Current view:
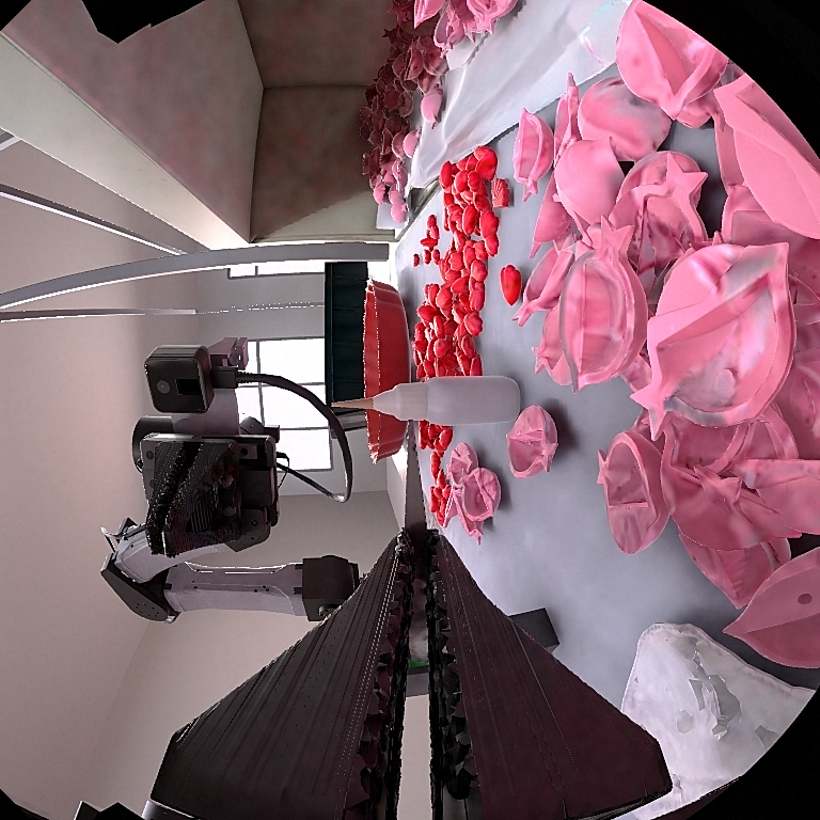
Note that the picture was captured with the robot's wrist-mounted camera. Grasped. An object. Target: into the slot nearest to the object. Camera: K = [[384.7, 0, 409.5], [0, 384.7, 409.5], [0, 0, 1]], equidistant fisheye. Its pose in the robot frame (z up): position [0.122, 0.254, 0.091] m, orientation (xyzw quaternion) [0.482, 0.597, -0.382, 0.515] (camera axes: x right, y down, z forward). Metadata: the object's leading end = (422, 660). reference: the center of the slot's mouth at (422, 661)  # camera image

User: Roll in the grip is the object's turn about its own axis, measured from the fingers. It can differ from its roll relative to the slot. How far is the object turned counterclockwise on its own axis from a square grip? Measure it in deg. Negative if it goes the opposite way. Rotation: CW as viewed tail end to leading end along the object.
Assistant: 2

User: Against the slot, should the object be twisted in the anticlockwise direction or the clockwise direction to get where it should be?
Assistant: anticlockwise

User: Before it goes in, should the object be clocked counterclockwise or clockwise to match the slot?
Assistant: counterclockwise

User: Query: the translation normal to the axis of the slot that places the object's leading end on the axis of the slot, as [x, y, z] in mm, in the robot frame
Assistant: [0.0, 0.0, -0.1]

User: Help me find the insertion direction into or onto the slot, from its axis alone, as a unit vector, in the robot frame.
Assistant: [0.95, -0.33, 0.00]

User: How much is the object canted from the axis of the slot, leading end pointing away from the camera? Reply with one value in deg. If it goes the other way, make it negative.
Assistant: 0

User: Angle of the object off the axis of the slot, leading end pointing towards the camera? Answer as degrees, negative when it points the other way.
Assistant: 0

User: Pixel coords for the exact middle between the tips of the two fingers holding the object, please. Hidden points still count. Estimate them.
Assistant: (419, 550)

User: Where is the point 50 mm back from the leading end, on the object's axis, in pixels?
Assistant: (419, 604)

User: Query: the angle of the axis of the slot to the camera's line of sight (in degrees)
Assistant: 20°

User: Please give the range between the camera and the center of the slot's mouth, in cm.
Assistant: 17.4 cm

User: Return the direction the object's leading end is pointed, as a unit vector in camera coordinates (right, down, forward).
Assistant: [0.04, 0.86, 0.51]

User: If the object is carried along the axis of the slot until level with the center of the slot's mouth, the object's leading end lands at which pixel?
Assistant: (421, 661)

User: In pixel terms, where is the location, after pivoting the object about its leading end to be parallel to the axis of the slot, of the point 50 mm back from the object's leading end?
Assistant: (436, 609)

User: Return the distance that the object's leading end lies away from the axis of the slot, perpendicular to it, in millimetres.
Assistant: 0 mm
